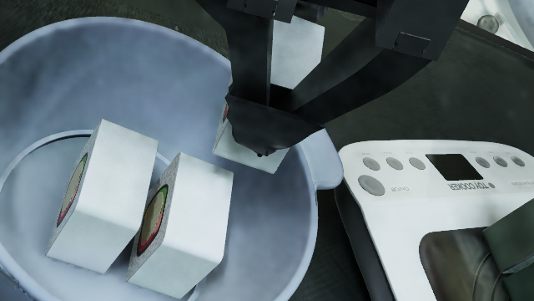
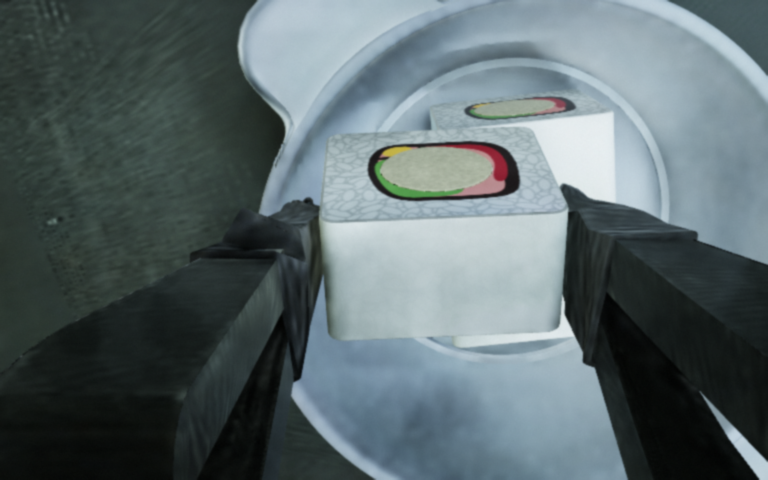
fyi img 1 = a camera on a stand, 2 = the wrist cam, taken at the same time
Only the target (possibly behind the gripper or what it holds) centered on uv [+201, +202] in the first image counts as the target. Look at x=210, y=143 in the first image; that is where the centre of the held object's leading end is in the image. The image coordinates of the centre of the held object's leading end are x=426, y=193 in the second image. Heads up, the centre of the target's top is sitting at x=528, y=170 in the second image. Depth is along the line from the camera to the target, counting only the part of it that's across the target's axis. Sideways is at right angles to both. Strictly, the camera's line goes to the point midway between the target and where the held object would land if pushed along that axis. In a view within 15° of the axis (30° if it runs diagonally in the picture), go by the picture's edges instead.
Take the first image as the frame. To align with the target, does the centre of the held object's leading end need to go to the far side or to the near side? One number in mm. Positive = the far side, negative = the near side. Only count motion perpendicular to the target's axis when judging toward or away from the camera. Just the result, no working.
-19.6
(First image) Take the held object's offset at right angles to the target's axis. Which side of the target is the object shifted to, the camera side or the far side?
The far side, 19.6 mm.
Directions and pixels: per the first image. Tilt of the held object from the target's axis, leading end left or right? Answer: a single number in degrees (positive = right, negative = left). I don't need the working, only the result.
9
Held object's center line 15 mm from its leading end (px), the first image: x=222, y=118
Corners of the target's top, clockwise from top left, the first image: x=180, y=149, x=234, y=170, x=224, y=257, x=164, y=237
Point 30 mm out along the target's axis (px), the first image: x=242, y=157
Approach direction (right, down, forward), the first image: [-0.49, 0.51, 0.71]
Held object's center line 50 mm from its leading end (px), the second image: x=447, y=323
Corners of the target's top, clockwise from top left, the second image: x=440, y=131, x=610, y=111, x=614, y=209, x=450, y=228
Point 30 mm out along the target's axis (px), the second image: x=557, y=208
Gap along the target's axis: 3.6 mm
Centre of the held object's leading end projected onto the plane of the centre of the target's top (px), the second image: x=425, y=189
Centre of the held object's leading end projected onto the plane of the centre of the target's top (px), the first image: x=205, y=149
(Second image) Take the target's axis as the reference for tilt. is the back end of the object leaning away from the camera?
yes
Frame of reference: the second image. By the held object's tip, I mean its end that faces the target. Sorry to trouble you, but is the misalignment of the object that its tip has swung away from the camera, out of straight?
No
